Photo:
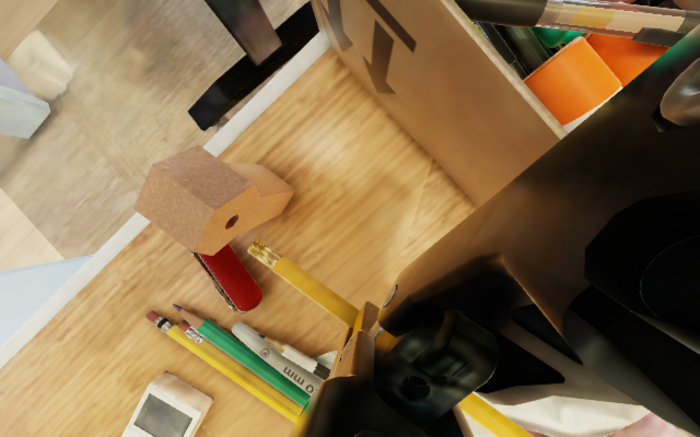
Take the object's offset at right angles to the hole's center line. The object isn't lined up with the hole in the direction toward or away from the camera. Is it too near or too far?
Too near

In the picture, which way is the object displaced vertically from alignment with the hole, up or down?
Down

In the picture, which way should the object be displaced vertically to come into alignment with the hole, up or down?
Up

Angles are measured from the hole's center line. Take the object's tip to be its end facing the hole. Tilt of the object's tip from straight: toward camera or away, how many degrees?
Away, 8°

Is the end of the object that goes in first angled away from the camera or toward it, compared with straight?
away

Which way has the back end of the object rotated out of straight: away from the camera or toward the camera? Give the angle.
Toward the camera, 8°
